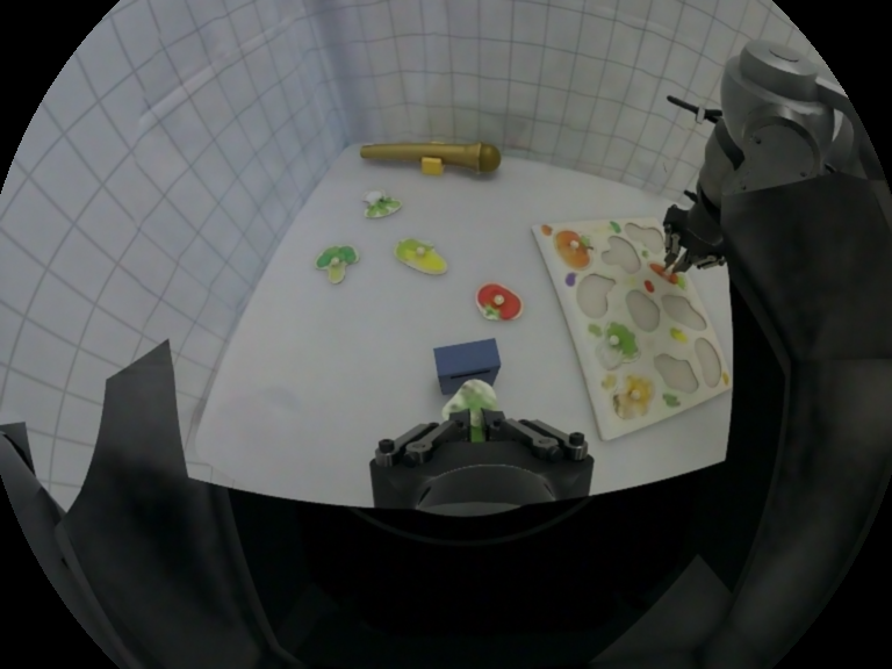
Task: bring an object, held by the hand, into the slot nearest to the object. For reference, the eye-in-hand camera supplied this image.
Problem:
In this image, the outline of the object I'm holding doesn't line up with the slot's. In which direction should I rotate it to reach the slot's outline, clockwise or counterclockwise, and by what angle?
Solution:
Clockwise, 8°.
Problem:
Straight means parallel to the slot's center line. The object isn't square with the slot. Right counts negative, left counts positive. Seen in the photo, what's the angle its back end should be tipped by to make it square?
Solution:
-4°
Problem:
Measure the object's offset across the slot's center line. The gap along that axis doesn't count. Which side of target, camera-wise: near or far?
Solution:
Near.
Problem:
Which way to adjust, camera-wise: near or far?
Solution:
Far.
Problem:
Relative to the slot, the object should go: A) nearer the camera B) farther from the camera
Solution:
B
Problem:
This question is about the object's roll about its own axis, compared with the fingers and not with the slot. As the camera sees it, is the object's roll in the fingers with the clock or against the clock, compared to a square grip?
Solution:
against the clock
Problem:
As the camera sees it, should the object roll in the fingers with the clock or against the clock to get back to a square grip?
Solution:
with the clock
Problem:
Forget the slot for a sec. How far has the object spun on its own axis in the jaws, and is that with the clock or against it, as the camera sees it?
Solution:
8 degrees against the clock
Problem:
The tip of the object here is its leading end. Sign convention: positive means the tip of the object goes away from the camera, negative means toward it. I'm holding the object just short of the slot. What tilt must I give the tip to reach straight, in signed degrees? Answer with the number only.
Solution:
-22
